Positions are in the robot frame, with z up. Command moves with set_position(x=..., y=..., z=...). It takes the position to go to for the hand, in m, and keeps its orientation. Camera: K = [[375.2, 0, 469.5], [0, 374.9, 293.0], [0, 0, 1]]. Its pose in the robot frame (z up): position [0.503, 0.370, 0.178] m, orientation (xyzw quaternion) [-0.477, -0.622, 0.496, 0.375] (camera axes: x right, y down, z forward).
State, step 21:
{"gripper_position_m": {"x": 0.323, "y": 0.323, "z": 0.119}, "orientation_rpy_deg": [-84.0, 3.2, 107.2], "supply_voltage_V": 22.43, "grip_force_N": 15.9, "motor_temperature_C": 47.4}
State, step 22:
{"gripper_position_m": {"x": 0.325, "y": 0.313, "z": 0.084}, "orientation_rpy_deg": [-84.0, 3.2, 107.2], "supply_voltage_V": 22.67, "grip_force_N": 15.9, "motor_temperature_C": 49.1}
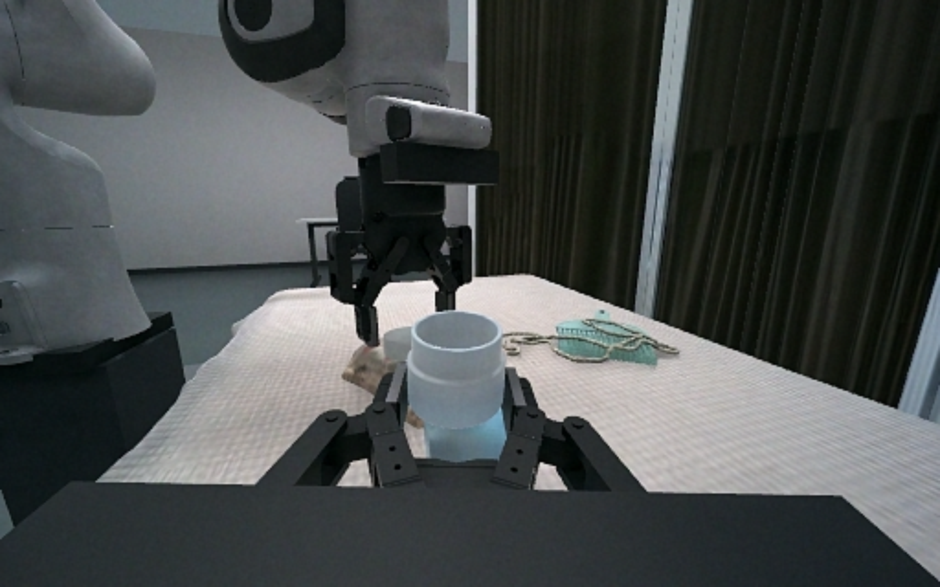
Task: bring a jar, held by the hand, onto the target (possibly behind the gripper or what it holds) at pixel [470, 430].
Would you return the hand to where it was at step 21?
set_position(x=0.323, y=0.323, z=0.119)
